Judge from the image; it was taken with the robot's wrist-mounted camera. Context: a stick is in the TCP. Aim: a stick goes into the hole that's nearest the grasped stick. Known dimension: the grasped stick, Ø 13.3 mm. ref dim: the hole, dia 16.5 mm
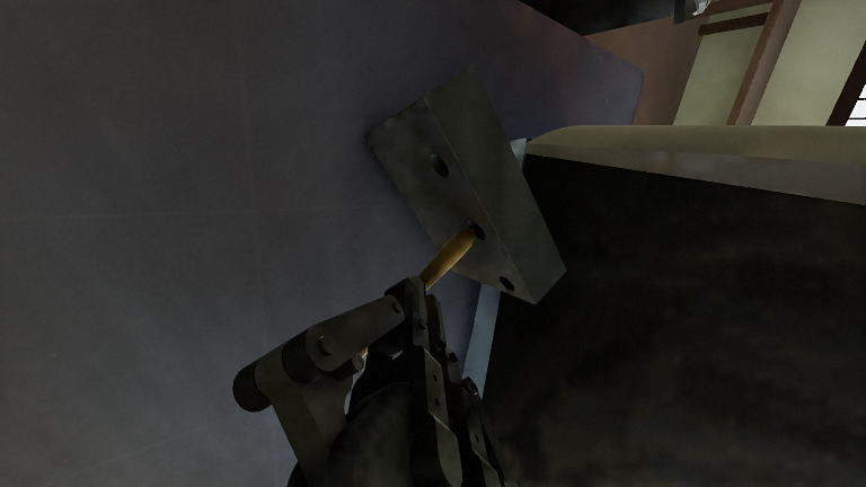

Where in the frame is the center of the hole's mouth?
(476, 230)

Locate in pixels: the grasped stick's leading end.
(472, 230)

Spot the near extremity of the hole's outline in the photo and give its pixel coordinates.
(480, 227)

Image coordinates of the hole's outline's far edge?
(472, 234)

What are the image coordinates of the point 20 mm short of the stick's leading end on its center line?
(453, 250)

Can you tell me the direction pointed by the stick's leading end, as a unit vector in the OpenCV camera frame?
[0.67, -0.67, 0.33]

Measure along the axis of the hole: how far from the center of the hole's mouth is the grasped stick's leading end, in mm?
2.1 mm

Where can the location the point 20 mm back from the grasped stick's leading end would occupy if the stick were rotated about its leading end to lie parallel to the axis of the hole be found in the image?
(451, 249)

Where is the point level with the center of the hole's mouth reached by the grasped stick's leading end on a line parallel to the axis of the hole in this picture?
(474, 228)
